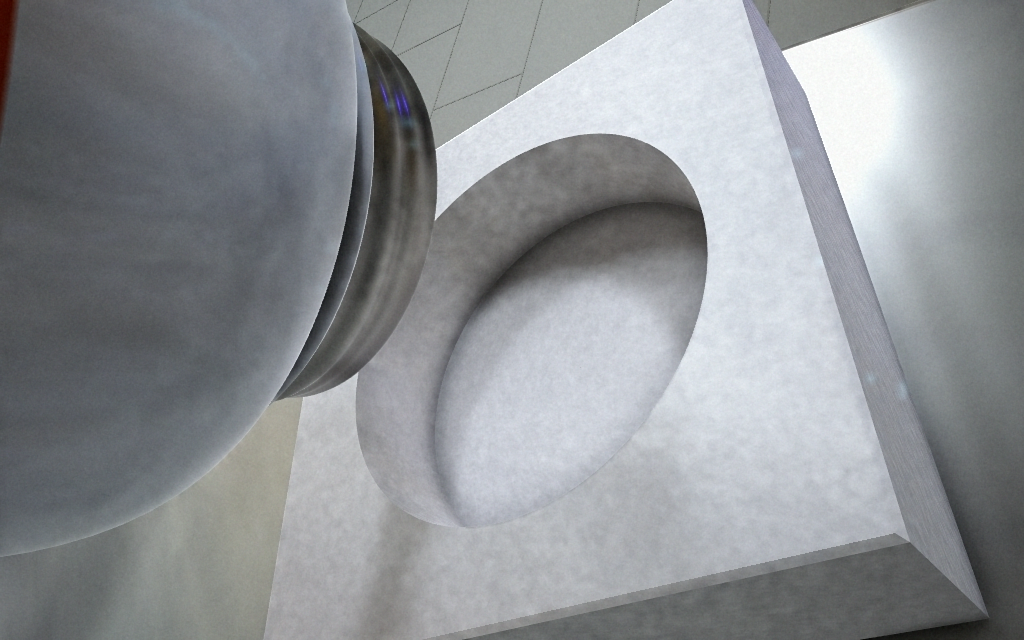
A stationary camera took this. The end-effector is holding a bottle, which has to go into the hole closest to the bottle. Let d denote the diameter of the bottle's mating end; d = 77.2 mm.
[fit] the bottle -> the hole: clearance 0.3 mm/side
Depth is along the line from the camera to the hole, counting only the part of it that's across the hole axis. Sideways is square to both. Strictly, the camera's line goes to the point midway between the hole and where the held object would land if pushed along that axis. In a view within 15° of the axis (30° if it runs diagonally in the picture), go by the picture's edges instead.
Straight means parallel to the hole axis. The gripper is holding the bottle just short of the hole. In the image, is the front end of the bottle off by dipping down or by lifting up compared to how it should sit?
up

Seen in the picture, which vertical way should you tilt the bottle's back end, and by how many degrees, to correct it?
Up, 18°

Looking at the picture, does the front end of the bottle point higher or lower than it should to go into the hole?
higher

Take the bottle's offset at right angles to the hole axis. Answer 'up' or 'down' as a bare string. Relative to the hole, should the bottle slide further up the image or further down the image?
up

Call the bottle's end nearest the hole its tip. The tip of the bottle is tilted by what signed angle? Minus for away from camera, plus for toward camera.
-16°

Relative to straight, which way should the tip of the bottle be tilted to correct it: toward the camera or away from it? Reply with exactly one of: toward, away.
toward

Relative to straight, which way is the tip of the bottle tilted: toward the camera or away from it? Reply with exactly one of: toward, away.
away

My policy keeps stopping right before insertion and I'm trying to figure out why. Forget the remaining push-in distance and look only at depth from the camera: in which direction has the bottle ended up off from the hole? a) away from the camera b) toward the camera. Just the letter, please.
a

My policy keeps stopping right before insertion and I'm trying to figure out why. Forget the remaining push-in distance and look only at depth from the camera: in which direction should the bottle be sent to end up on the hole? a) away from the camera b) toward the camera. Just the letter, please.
b

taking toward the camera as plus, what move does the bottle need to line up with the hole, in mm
+7.6 mm
